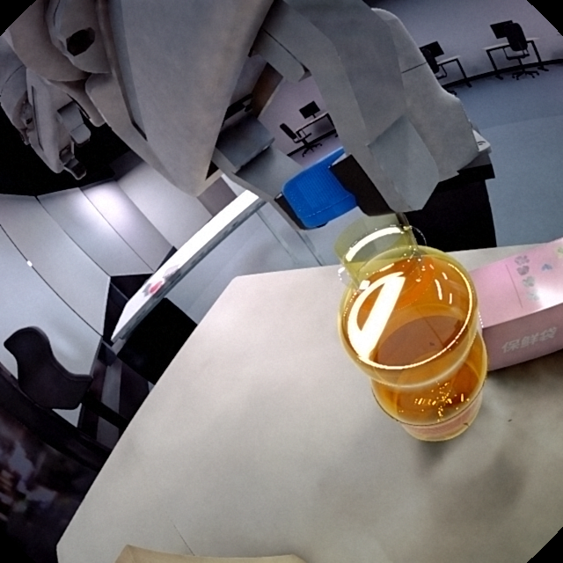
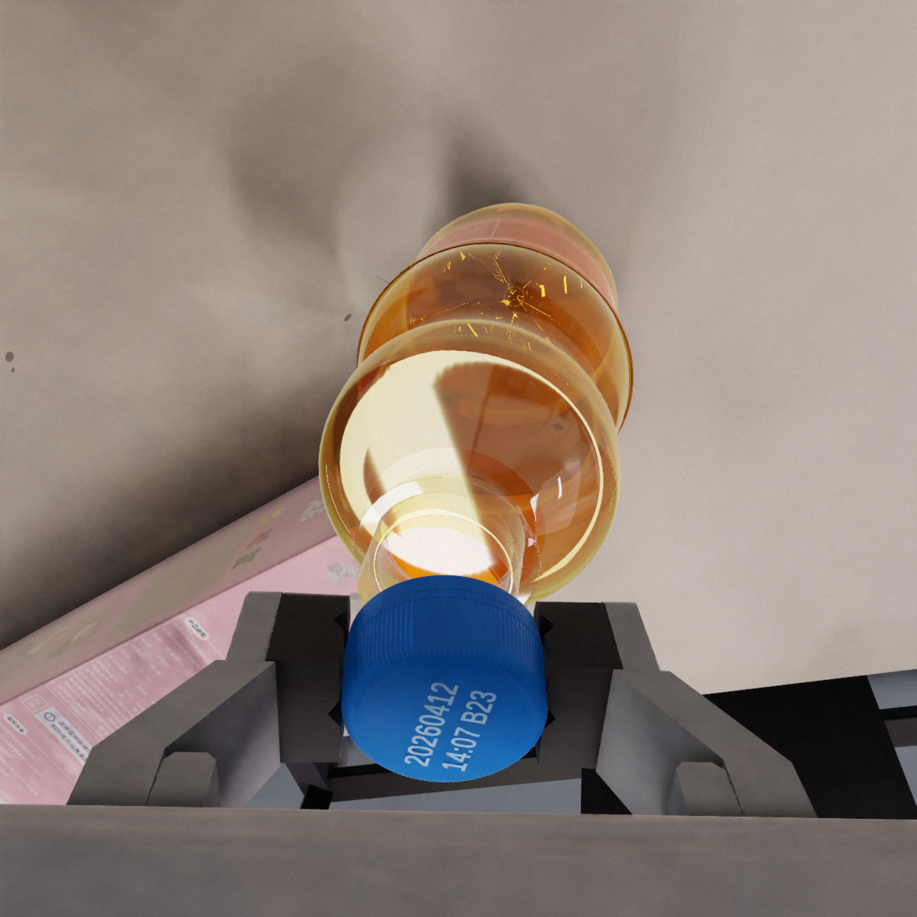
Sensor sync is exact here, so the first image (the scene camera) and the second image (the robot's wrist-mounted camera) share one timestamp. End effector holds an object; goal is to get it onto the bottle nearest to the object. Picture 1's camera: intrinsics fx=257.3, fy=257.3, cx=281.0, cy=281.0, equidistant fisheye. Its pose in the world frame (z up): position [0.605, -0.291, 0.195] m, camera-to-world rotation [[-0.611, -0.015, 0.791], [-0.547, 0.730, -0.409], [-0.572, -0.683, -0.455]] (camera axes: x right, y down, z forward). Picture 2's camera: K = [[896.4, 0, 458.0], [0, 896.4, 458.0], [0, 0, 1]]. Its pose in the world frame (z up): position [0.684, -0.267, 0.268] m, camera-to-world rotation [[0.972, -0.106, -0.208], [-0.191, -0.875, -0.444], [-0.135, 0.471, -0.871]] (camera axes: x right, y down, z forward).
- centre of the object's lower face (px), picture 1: (344, 202)
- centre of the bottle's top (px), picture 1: (376, 246)
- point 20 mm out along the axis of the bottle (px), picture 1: (348, 195)
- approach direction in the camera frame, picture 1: [0.57, 0.68, 0.45]
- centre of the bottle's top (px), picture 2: (442, 573)
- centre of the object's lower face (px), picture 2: (444, 644)
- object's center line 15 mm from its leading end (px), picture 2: (444, 728)
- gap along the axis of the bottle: 17.6 mm
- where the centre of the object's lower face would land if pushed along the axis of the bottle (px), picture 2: (460, 574)
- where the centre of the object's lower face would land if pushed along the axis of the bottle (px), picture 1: (369, 246)

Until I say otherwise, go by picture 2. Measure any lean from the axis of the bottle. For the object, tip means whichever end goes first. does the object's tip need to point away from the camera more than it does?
yes

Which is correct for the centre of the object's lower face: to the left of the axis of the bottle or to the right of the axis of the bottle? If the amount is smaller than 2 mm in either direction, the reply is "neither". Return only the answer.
right

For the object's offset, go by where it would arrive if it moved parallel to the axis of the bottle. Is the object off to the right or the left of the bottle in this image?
The right

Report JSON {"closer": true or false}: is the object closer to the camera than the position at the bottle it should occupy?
{"closer": true}

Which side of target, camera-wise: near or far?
Near.

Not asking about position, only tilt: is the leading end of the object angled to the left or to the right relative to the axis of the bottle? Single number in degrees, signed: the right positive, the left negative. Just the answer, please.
-9

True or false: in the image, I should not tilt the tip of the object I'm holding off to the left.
True

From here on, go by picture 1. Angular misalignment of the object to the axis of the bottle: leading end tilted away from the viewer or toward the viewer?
toward

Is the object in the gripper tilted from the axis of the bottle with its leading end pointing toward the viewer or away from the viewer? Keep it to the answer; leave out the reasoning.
toward
